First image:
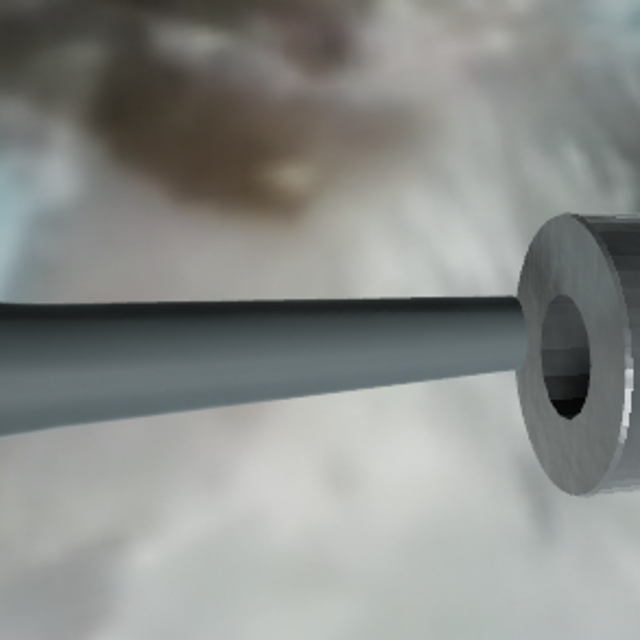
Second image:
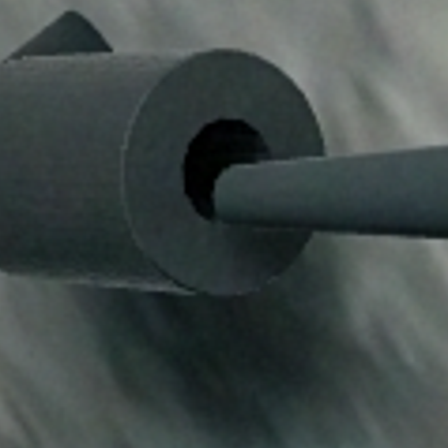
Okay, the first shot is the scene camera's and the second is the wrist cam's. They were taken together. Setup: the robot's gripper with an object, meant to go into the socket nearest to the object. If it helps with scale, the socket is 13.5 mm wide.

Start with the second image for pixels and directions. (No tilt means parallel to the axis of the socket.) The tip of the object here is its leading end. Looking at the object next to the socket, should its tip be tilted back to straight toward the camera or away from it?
Its tip should be tilted back away from the camera.

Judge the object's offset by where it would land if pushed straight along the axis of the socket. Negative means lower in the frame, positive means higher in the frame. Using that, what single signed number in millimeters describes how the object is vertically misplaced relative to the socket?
-3.0 mm

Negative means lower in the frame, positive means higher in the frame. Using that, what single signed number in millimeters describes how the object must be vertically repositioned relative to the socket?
+3.0 mm

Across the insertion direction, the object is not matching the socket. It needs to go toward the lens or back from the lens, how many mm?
Back from the lens, 3.0 mm.

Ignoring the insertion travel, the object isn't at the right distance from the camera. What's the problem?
It's too close to the camera.

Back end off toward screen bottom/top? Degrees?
Toward screen top, 2.3°

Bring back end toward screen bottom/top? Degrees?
Toward screen bottom, 2.3°
